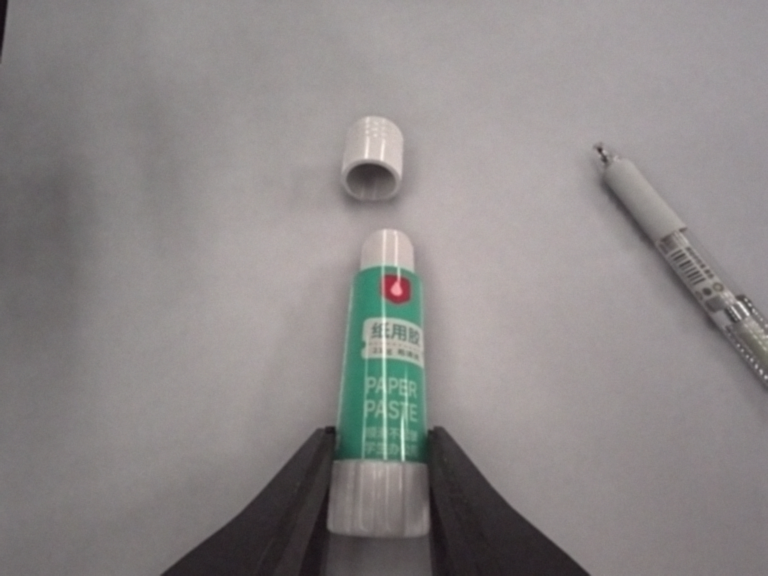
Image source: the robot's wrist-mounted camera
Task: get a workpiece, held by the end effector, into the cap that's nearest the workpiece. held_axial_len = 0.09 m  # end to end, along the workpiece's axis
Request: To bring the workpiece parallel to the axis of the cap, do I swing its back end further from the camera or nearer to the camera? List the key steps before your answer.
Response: If it were straight, the workpiece would be seen about 56° from end-on
It's seen about 50° from end-on
Its back end leans 56 - 50 = 6° nearer to the camera, so its leading end points further from the camera
Answer: Further
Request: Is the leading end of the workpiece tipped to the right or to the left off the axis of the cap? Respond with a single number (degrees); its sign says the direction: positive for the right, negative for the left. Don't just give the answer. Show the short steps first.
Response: Leading end at (388, 244)
50 mm back along its center line: (383, 370)
If it were straight, that would be at (380, 375)
The difference has a component of 2.2 px to the right
At about 3.19 px/mm, that's 2.2 / 3.19 = 0.7 mm
Its back end leans asin(0.7 / 50) = 1° that way, so its leading end points to the left
Answer: -1
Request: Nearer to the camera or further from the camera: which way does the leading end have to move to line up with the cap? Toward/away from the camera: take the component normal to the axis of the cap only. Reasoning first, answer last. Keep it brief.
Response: Leading end at (388, 244), cap at (371, 182)
Gap along the axis ≈ 29.1 mm
Pushed straight in, it lands at (391, 187)
Its miss has a component of 2.9 px further from the camera
Scale that way ≈ 1.7 px/mm
Offset = 2.9 / 1.7 = 1.7 mm
Answer: Nearer
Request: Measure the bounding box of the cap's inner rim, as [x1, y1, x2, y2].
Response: [346, 163, 396, 199]
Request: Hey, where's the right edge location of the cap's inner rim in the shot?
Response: (395, 184)
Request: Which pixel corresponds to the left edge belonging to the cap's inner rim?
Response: (346, 180)
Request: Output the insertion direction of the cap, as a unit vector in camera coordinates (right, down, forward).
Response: [0.05, -0.90, 0.44]
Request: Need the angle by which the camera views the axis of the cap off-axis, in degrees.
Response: 46
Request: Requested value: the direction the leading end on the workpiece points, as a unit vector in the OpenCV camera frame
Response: [0.03, -0.85, 0.53]
